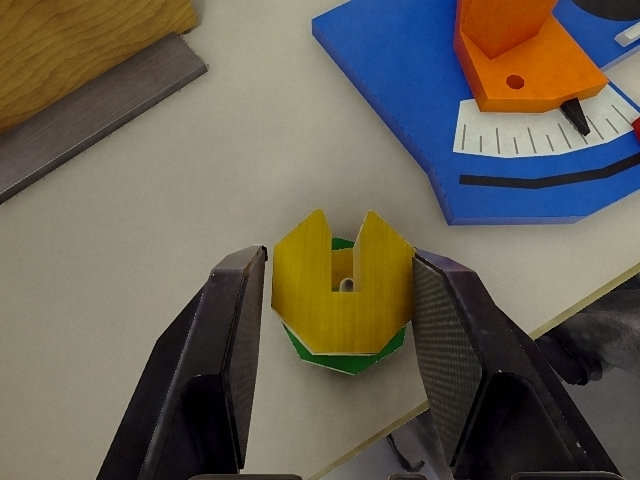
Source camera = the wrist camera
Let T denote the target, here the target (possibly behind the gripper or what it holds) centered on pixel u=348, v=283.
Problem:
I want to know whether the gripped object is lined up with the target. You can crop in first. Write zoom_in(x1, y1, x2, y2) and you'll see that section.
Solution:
zoom_in(200, 180, 390, 370)
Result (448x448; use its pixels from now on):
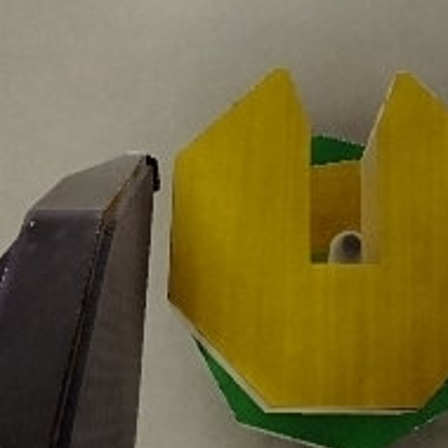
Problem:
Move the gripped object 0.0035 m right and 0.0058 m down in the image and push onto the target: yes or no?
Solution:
No. That move goes the wrong way. Swing the gripped object's rear end 4° left, pivoting on its lower end. Shift the gripped object 0.0035 m right and 0.0058 m up in the image. Then push it straight on.
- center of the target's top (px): [350, 245]
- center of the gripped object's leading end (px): [331, 253]
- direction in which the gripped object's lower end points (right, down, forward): [-0.06, 0.31, 0.95]
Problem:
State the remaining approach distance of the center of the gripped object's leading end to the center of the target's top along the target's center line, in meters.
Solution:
Unclear from nearly end-on: roughly 0.0090 to 0.0230 m. A side view would help.
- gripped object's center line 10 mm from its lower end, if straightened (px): [334, 232]
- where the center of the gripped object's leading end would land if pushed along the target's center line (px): [326, 286]
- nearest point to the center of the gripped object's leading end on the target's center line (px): [360, 205]
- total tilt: 4°
